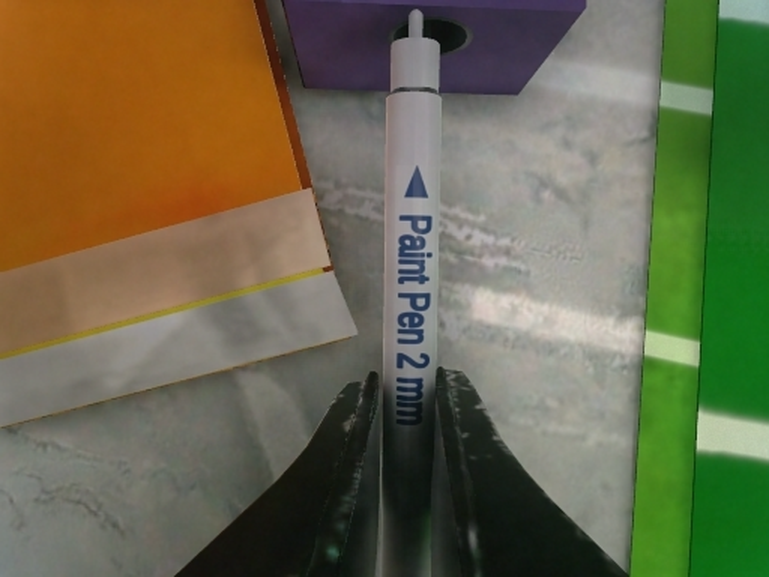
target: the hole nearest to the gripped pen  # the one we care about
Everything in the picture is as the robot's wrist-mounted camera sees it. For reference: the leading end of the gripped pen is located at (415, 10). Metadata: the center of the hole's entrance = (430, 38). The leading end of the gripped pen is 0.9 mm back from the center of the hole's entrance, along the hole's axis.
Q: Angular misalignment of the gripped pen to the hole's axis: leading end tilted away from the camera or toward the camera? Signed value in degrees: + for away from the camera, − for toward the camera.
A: -7

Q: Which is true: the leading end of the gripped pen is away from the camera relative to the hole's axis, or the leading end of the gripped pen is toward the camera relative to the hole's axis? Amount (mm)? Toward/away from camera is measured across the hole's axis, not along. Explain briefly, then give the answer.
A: Leading end at (415, 10), hole at (430, 38)
Gap along the axis ≈ 0.9 mm
Pushed straight in, it lands at (416, 4)
Its miss has a component of 33.7 px toward the camera
Scale that way ≈ 2.85 px/mm
Offset = 33.7 / 2.85 = 11.8 mm
Answer: Toward, 11.8 mm

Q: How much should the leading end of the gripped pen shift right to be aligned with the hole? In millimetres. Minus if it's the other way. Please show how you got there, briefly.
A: Leading end at (415, 10), hole at (430, 38)
Gap along the axis ≈ 0.9 mm
Pushed straight in, it lands at (416, 4)
Its miss has a component of 14.4 px left
Scale that way ≈ 5.75 px/mm
Offset = 14.4 / 5.75 = 2.5 mm
Answer: +2.5

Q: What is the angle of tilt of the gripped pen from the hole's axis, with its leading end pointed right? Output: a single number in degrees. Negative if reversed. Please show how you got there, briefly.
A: Leading end at (415, 10)
50 mm back along its center line: (411, 312)
If it were straight, that would be at (411, 315)
The difference has a component of 1.3 px left
At about 5.99 px/mm, that's 1.3 / 5.99 = 0.2 mm
Its tail end leans asin(0.2 / 50) = 0° that way
Answer: 0
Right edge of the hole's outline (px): (467, 37)
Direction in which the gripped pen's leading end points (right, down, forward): [0.01, -1.00, -0.10]
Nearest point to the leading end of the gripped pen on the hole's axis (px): (430, 43)
